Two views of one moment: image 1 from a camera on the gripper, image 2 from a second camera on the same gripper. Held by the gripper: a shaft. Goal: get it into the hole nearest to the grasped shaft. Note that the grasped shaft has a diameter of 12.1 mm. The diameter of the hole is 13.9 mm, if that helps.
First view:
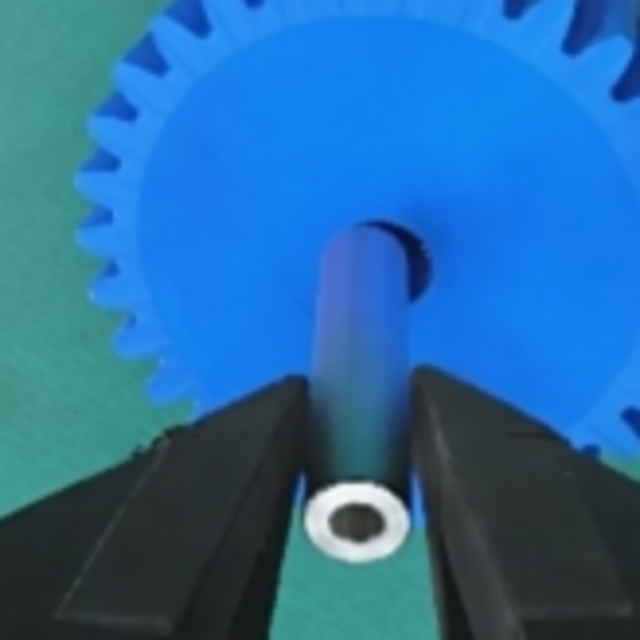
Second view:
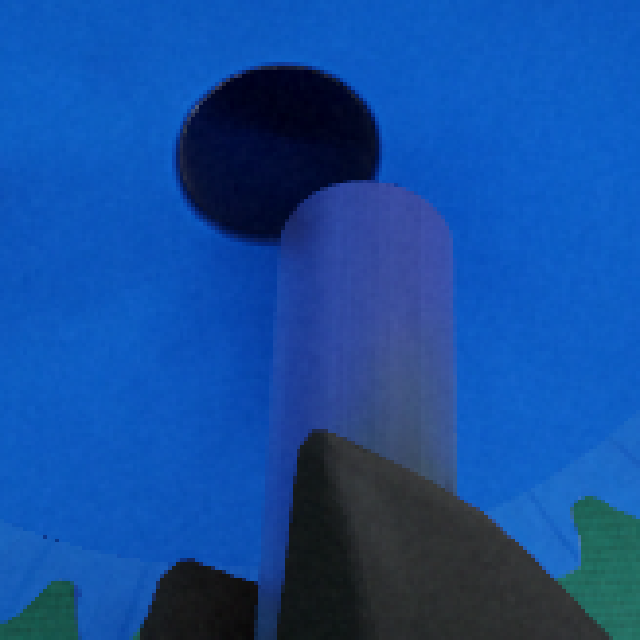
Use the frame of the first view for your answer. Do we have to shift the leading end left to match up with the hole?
no
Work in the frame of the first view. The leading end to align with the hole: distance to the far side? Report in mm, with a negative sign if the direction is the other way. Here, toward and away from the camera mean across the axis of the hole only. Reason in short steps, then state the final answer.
The first view: leading end at (363, 261), hole at (382, 265)
The second view: leading end at (366, 245), hole at (278, 157)
Let g be the gap along the axis, d the offset away from the first view's camera, and s the offset to the right in the first view
s ≈ -2.7 mm
In the first view it looks 0.4 mm out along the axis: 0.5 g + 0.87 d + 0.01 s = 0.4
In the second view it looks 7.3 mm out along the axis: 0.51 g - 0.75 d + 0.41 s = 7.3
Solving: g = 9.3 mm, d = -4.9 mm
=> 4.9
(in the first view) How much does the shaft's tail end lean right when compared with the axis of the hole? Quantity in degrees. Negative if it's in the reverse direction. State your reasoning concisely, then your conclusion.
Leading end at (363, 261)
50 mm back along its center line: (357, 502)
If it were straight, that would be at (271, 471)
The difference has a component of 90.7 px right
At about 9.16 px/mm, that's 90.7 / 9.16 = 9.9 mm
Its tail end leans asin(9.9 / 50) = 11° that way, so its leading end points left
=> 11
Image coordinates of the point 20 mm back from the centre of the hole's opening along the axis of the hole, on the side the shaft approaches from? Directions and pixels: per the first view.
(354, 334)
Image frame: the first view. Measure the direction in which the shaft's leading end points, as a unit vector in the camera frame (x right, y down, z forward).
[0.06, -0.53, 0.84]
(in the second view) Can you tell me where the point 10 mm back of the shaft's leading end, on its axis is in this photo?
(364, 340)
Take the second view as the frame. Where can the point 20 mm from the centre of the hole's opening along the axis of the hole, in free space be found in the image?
(312, 310)
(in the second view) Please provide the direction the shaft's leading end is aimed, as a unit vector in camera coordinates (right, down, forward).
[-0.01, -0.69, 0.72]
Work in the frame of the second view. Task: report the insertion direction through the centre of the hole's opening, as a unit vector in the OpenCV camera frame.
[-0.17, -0.59, 0.79]
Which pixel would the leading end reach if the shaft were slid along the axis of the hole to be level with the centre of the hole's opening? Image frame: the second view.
(348, 177)
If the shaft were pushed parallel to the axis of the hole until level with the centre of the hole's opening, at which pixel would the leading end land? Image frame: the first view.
(376, 232)
